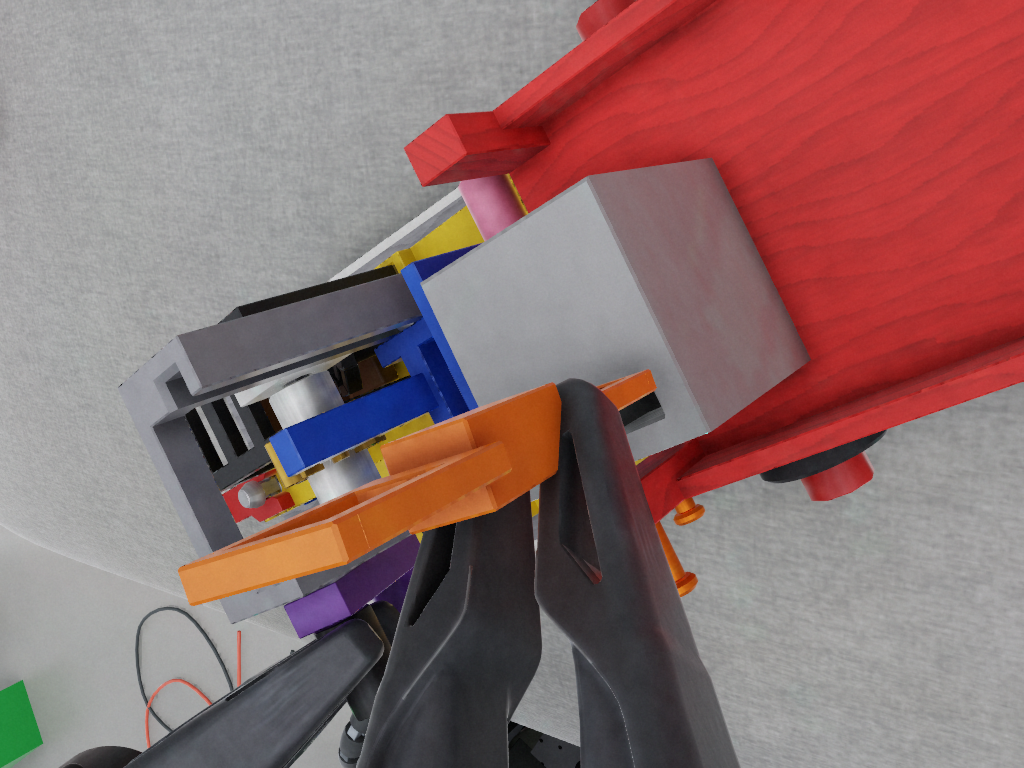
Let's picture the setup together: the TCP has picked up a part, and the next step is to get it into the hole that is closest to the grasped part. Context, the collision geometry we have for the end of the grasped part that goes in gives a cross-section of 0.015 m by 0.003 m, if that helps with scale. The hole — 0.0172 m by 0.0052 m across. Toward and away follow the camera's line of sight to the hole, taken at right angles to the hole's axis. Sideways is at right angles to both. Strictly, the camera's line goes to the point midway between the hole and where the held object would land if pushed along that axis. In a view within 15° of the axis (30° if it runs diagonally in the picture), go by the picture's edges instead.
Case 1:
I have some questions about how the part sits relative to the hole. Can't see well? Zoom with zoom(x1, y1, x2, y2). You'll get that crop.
zoom(290, 188, 870, 768)
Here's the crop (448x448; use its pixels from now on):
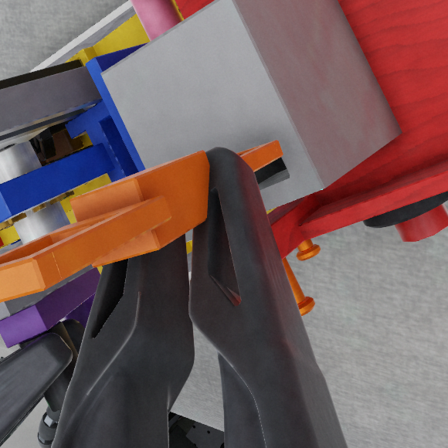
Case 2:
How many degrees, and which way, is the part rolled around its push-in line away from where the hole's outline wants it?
6° clockwise.
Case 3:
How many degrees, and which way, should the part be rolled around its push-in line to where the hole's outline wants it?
6° counterclockwise.
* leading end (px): [242, 159]
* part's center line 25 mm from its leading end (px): [186, 187]
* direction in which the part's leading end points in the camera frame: [0.41, -0.15, 0.90]
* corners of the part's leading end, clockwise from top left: [203, 163], [278, 139], [284, 155], [208, 179]
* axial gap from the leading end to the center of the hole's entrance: 9.2 mm
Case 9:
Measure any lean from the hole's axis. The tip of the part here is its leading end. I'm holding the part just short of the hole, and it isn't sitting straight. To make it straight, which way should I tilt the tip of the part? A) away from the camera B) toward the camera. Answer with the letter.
B
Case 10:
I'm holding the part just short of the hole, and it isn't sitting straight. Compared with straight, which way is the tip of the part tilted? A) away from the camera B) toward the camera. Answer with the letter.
A
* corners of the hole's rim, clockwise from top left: [209, 182], [278, 152], [291, 177], [221, 206]
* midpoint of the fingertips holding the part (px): [179, 167]
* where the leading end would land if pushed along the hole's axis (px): [266, 147]
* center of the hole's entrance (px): [248, 180]
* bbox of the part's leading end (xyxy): [203, 139, 284, 179]
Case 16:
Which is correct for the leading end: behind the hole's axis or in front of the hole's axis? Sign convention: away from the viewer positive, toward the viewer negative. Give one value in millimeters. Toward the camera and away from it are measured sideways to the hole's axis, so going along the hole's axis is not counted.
-6.9
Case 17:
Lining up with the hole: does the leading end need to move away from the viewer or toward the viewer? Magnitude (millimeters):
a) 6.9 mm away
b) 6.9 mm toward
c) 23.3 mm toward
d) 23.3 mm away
a
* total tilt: 11 degrees
